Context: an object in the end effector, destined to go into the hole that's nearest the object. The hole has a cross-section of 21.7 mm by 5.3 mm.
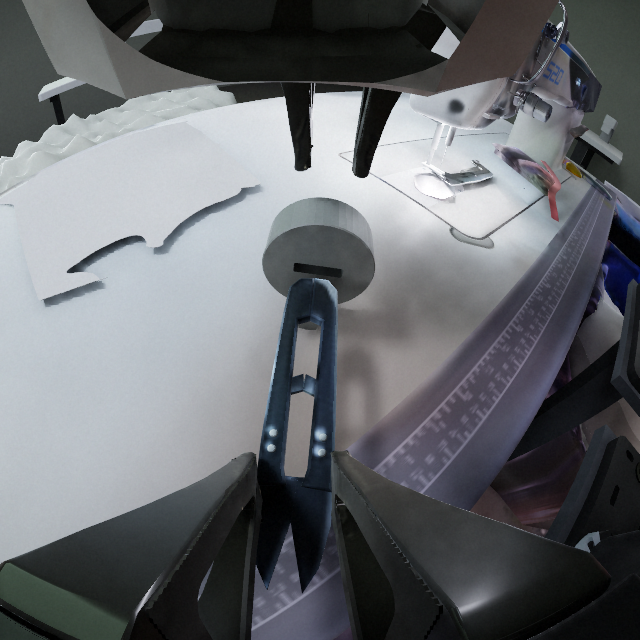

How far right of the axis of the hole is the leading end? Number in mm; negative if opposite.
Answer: -1.3

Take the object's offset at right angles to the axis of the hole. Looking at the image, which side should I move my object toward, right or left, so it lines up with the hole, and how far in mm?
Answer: Right, 1.3 mm

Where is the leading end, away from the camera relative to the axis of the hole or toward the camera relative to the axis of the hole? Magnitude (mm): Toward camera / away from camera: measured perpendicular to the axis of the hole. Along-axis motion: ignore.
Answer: 2.9 mm away

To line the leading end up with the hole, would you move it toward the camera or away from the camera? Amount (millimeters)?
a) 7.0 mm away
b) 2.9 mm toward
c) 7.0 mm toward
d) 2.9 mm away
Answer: b

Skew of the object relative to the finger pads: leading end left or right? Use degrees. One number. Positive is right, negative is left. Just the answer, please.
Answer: +7

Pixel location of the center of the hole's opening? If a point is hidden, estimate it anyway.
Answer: [318, 270]

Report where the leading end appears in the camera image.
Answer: [314, 281]

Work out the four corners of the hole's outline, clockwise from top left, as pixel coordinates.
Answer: [293, 262], [343, 269], [341, 278], [292, 271]

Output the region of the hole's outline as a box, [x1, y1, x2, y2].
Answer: [292, 262, 343, 278]

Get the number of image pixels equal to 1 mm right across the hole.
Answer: 2.3

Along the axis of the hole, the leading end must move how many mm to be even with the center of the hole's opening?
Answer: 3.9 mm

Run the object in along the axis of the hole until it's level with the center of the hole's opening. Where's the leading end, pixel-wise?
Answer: [314, 274]

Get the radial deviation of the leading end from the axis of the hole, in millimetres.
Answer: 3.2
